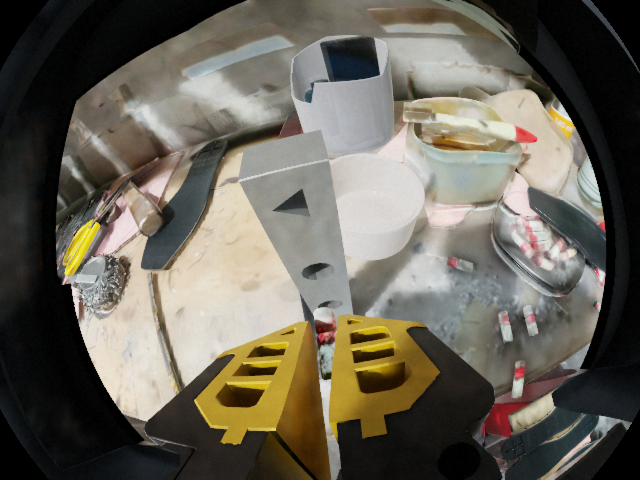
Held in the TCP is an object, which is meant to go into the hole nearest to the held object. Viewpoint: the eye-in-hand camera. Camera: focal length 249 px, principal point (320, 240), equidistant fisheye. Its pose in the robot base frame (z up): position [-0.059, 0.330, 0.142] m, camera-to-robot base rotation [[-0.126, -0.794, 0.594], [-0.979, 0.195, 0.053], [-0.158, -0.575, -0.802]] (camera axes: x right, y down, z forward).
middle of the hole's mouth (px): (318, 271)
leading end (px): (323, 309)
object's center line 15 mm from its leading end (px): (328, 345)
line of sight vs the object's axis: 74.6°
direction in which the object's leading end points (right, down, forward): [-0.12, -0.85, 0.52]
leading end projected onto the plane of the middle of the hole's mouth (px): (318, 276)
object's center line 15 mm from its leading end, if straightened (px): (328, 345)
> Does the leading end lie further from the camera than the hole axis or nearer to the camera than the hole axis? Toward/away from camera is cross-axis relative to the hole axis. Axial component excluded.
further
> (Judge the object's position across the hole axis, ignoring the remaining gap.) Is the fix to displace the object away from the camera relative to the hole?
No
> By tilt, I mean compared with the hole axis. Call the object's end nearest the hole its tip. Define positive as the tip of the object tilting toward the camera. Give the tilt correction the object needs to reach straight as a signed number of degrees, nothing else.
-5.2
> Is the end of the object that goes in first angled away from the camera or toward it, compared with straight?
toward
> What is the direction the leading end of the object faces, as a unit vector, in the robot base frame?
[1.00, -0.02, 0.09]
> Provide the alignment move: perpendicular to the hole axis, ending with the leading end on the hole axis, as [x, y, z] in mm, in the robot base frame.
[0.0, -0.5, 3.8]
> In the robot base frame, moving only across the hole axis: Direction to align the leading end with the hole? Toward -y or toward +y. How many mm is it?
0 mm
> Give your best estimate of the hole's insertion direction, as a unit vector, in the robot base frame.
[1.00, 0.00, 0.00]
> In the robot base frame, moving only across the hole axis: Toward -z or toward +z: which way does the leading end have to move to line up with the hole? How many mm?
4 mm +z
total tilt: 5.2°
